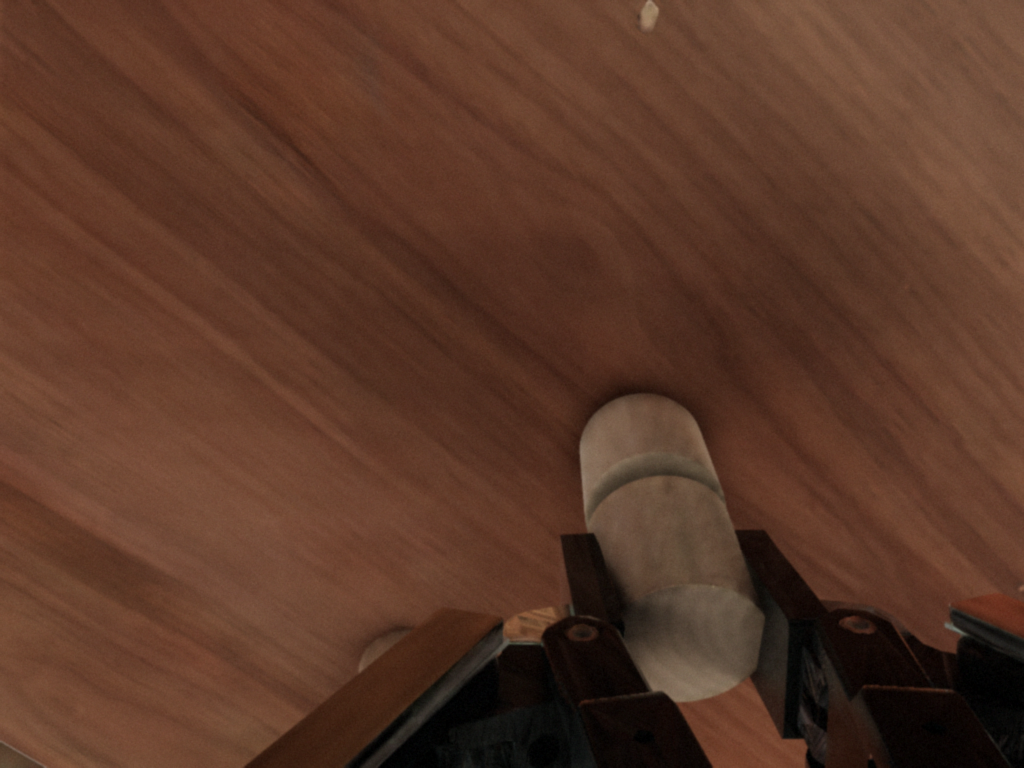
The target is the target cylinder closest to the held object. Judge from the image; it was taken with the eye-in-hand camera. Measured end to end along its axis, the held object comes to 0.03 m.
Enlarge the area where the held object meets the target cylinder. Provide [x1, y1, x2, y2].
[540, 410, 830, 700]
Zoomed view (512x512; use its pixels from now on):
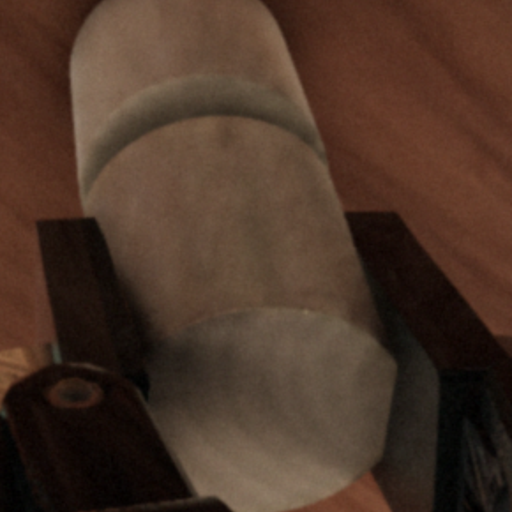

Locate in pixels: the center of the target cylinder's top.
[203, 185]

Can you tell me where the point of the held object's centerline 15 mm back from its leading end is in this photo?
[232, 307]

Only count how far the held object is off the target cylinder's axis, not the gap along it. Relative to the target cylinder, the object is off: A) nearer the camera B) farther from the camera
B

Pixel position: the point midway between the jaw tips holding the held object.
[211, 294]

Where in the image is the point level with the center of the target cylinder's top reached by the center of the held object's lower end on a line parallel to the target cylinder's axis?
[204, 197]

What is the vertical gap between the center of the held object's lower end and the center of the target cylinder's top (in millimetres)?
3.8 mm

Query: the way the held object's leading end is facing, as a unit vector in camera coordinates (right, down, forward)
[-0.02, -0.49, 0.87]

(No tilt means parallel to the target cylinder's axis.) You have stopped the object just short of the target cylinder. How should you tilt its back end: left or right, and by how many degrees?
Left, 1.6°

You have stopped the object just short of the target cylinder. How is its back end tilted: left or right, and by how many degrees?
Right, 1.6°

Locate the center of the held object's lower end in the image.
[208, 215]

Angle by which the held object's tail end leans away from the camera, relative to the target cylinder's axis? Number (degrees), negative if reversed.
6.4

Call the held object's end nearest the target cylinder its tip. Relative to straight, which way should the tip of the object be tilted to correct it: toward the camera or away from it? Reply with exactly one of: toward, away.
away
